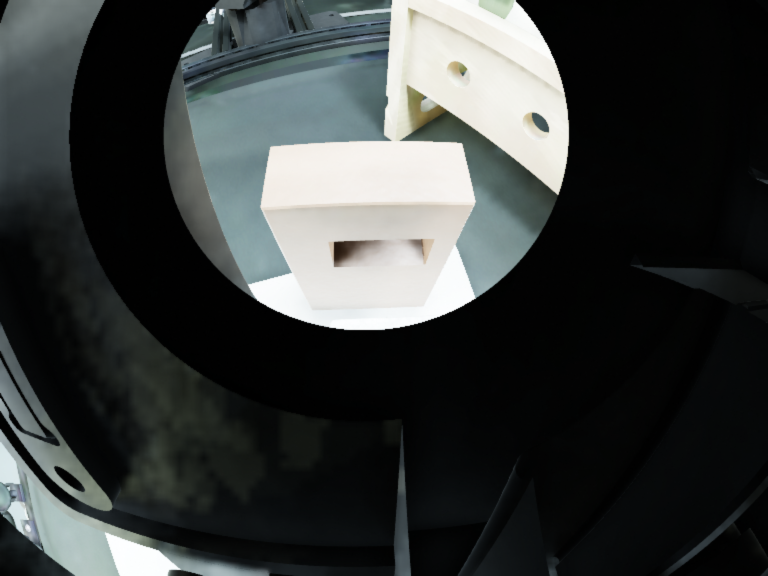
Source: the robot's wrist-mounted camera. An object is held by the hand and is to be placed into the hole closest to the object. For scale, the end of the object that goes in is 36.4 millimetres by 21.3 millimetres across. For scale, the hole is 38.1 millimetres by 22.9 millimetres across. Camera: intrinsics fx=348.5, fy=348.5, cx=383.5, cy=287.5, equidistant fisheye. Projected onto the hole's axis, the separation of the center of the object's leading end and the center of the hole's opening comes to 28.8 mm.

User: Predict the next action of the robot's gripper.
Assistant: Shift the object 3.4 mm away from the camera. Then guide it straight in.

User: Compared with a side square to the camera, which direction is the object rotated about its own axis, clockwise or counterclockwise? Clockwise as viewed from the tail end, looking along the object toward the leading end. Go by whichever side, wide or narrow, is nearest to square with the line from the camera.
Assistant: Clockwise
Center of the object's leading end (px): (385, 324)
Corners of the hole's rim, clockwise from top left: (328, 241), (434, 238), (425, 264), (333, 267)
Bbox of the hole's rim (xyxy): [328, 238, 434, 267]
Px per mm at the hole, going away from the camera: 1.1
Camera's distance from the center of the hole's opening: 13.4 cm
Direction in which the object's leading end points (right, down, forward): [-0.05, -0.94, 0.34]
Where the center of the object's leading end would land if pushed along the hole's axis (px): (381, 249)
